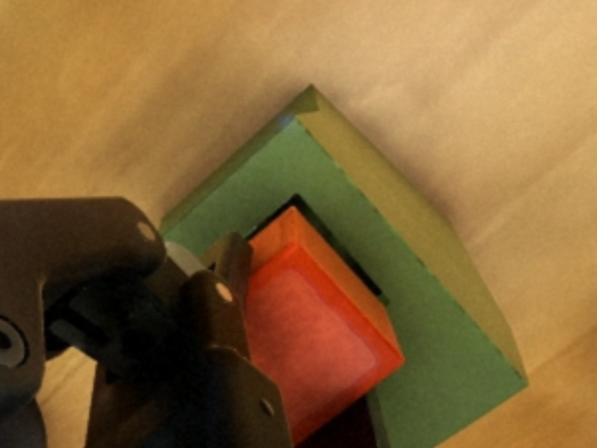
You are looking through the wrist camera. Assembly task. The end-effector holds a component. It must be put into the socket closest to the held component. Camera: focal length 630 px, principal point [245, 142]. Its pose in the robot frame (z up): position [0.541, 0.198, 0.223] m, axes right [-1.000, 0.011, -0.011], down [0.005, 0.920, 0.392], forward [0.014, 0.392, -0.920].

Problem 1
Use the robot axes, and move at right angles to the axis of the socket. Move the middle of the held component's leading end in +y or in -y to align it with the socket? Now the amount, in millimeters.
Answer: 0 mm
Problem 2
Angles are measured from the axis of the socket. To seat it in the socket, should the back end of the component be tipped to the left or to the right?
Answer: left
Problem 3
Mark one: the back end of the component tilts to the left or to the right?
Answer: right
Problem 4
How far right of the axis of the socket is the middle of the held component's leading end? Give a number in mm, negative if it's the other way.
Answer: 1
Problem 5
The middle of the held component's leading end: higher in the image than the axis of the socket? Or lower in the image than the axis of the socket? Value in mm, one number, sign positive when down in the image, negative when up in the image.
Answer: 0
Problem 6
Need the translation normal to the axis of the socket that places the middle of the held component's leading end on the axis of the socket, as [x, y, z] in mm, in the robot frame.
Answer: [0.5, 0.1, -0.1]
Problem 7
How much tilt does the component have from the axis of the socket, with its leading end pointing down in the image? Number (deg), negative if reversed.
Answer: -5
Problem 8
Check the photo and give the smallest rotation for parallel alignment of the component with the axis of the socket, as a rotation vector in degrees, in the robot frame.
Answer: [5, 14, 3]
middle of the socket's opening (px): [290, 289]
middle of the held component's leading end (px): [284, 300]
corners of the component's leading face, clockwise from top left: [185, 294], [292, 203], [384, 306], [276, 392]
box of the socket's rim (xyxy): [197, 191, 392, 384]
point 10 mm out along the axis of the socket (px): [282, 300]
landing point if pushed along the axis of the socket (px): [292, 289]
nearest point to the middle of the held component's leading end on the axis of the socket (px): [282, 300]
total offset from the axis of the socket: 1 mm
